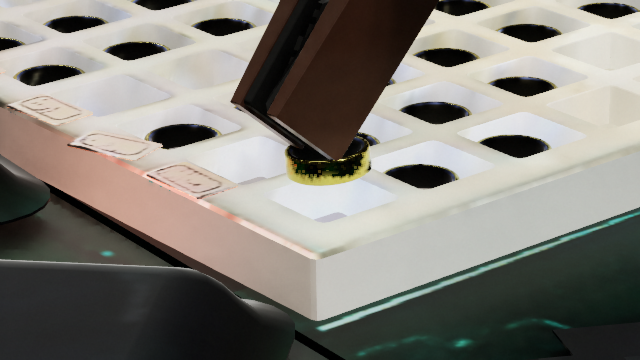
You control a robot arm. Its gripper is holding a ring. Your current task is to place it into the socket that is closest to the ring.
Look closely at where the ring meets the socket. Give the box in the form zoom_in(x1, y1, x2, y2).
zoom_in(210, 70, 460, 320)
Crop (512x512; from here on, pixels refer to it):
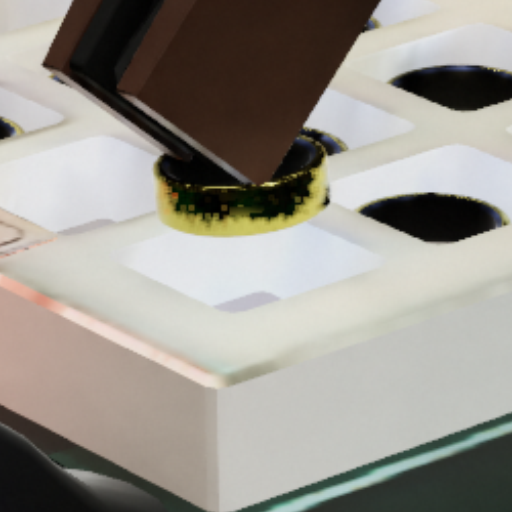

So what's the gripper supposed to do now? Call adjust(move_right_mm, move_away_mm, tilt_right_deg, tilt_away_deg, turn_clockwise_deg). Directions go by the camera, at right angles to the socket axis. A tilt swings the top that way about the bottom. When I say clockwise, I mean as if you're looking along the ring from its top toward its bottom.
adjust(0.3, -0.1, 4, -2, 0)

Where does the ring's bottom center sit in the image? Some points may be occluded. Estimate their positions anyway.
(244, 208)

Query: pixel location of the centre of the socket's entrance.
(247, 258)

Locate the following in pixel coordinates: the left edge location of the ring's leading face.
(156, 216)

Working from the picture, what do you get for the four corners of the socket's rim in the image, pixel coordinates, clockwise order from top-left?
(104, 254), (262, 204), (391, 262), (231, 314)

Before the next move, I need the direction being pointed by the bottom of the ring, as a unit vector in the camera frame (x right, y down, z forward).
[0.09, 0.94, 0.33]

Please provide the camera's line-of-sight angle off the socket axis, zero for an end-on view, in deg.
68°

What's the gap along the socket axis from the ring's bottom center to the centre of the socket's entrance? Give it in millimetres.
7.1 mm

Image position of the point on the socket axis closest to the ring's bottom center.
(246, 209)

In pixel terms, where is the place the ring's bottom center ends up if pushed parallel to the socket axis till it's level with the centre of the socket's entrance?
(244, 257)
